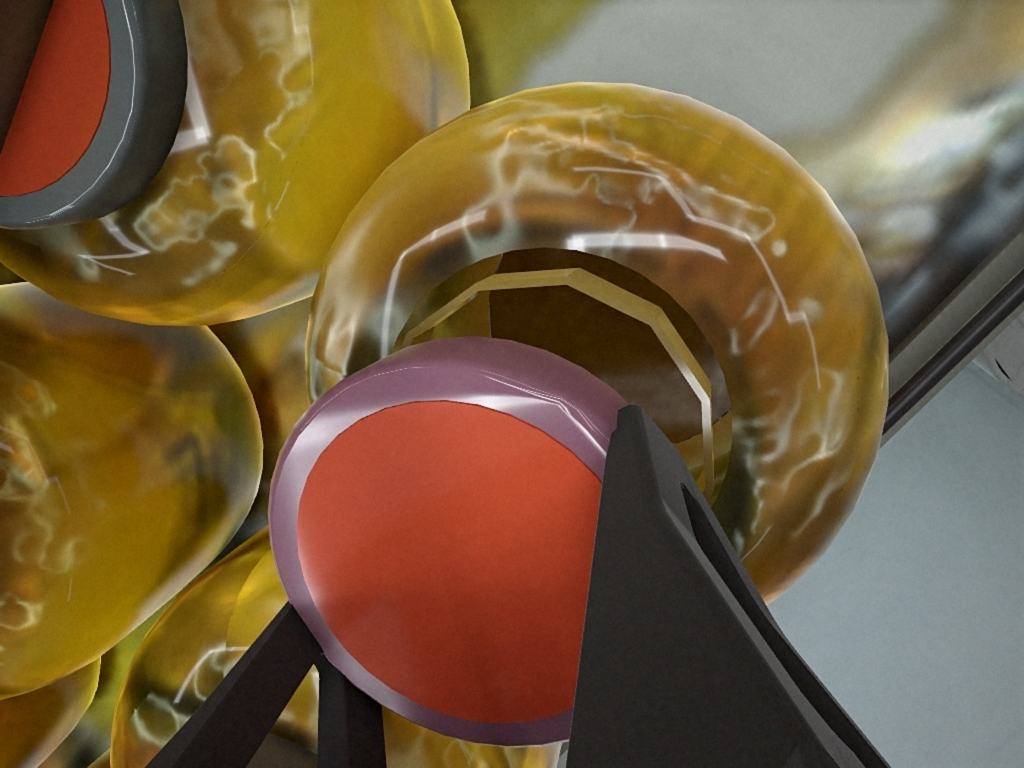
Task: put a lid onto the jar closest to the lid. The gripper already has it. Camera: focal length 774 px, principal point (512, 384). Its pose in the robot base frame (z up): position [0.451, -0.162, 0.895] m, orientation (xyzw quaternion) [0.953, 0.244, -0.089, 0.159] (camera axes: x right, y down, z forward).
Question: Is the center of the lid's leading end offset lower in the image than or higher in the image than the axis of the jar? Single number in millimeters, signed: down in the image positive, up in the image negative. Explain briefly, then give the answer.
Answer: Leading end at (487, 528), jar at (536, 448)
Gap along the axis ≈ 4.8 mm
Pushed straight on, it lands at (495, 517)
Its miss has a component of 72.9 px down in the image
Scale that way ≈ 5.08 px/mm
Offset = 72.9 / 5.08 = 14.4 mm
So: 14.4
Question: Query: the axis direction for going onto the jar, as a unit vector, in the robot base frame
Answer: [0.00, 0.00, -1.00]
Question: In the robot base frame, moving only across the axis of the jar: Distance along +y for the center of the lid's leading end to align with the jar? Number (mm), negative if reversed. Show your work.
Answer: Move right ≈ 7.8 mm, along [0.89, 0.45, 0.00]
Move down in the image ≈ -14.4 mm, along [0.45, -0.89, 0.00]
y: 7.8 × 0.45 + -14.4 × -0.89 = 16.3 mm
So: 16.3
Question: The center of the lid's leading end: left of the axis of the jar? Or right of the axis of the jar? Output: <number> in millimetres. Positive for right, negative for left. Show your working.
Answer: Leading end at (487, 528), jar at (536, 448)
Gap along the axis ≈ 4.8 mm
Pushed straight on, it lands at (495, 517)
Its miss has a component of 41.6 px left
Scale that way ≈ 5.33 px/mm
Offset = 41.6 / 5.33 = 7.8 mm
So: -7.8
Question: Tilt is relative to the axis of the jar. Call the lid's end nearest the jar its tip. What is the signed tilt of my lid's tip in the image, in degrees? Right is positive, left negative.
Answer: 2°
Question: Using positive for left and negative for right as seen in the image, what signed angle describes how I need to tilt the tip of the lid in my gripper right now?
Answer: 2°
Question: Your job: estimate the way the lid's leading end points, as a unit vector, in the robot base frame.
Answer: [0.01, 0.06, -1.00]
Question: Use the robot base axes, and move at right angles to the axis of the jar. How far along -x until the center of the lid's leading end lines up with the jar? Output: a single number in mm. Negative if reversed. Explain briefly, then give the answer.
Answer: Move right ≈ 7.8 mm, along [0.89, 0.45, 0.00]
Move down in the image ≈ -14.4 mm, along [0.45, -0.89, 0.00]
x: 7.8 × 0.89 + -14.4 × 0.45 = 0.5 mm
So: -0.5
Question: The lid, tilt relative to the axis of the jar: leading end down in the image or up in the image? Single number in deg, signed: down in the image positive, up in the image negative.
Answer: -3
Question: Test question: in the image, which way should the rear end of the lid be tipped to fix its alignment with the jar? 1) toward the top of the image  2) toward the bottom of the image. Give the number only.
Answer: 1
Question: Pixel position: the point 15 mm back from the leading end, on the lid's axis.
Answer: (459, 572)
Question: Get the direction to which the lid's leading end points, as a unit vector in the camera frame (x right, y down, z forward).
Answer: [0.28, -0.31, 0.91]
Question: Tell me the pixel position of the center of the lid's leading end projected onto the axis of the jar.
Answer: (530, 457)
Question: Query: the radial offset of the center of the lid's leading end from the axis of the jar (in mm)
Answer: 16.4 mm
